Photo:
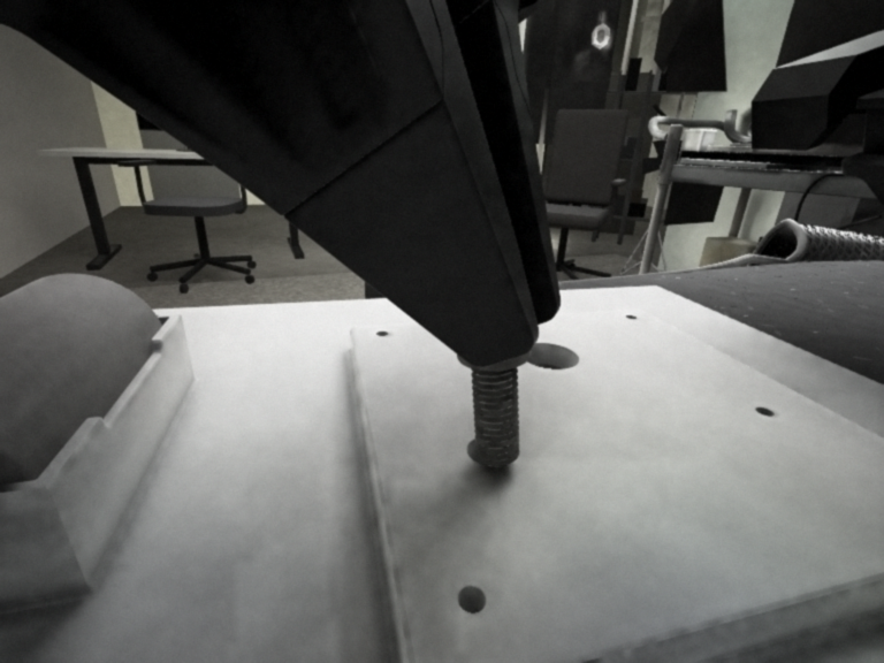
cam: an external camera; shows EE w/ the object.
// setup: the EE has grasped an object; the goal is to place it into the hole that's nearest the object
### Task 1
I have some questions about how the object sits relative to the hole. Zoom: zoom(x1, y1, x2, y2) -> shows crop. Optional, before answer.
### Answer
zoom(380, 360, 590, 570)
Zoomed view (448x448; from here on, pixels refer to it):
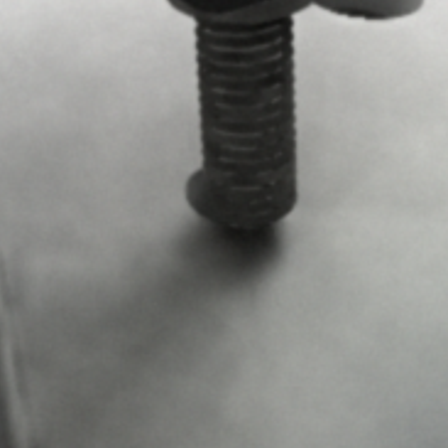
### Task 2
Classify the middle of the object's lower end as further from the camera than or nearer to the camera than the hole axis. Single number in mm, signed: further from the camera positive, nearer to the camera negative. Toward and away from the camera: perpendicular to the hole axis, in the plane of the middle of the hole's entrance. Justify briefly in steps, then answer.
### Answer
Lower end at [250, 202], hole at [233, 192]
Gap along the axis ≈ 2.0 mm
Pushed straight in, it lands at [248, 219]
Its miss has a component of 24.8 px nearer to the camera
Scale that way ≈ 7.01 px/mm
Offset = 24.8 / 7.01 = 3.5 mm
=> -3.5
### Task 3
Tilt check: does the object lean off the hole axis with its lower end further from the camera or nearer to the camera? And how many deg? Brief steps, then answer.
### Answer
Lower end at [250, 202]
10 mm back along its center line: [246, 103]
If it were straight, that would be at [260, 106]
The difference has a component of 2.2 px further from the camera
At about 6.39 px/mm, that's 2.2 / 6.39 = 0.3 mm
Its upper end leans asin(0.3 / 10) = 2° that way, so its lower end points nearer to the camera
=> 2 degrees nearer
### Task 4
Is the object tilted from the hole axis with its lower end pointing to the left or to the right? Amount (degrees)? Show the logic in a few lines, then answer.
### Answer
Lower end at [250, 202]
10 mm back along its center line: [246, 103]
If it were straight, that would be at [260, 106]
The difference has a component of 14.5 px to the left
At about 11.85 px/mm, that's 14.5 / 11.85 = 1.2 mm
Its upper end leans asin(1.2 / 10) = 7° that way, so its lower end points to the right
=> 7 degrees right
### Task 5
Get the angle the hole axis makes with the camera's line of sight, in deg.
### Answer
52
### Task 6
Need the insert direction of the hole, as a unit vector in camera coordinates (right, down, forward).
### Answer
[-0.04, 0.92, 0.39]
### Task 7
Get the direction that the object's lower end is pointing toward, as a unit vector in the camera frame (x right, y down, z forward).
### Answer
[0.08, 0.94, 0.34]
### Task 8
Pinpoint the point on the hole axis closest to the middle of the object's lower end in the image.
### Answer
[235, 175]
